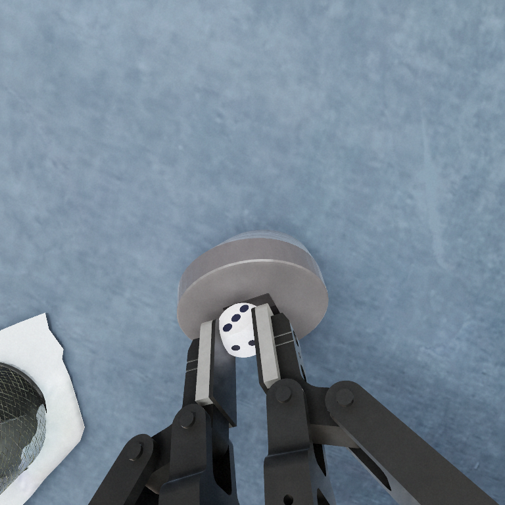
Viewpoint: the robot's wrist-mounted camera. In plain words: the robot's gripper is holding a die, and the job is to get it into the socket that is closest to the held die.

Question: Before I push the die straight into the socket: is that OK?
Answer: No. Swing the die's tail end 3° right and 6° farther from the camera, pivoting on its leading end. Move the die 5.1 mm right and 6.8 mm farther from the camera. Then push it straight in.
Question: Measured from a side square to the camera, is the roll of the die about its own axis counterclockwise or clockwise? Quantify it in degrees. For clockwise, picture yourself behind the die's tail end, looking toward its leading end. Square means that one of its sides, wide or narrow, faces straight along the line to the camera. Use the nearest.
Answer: counterclockwise, 21°
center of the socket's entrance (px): (253, 314)
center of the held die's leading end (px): (242, 315)
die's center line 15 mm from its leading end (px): (244, 342)
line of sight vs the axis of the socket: 53°
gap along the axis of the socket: 5.0 mm
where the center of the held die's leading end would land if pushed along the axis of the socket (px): (241, 306)
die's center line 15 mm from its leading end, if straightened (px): (246, 344)
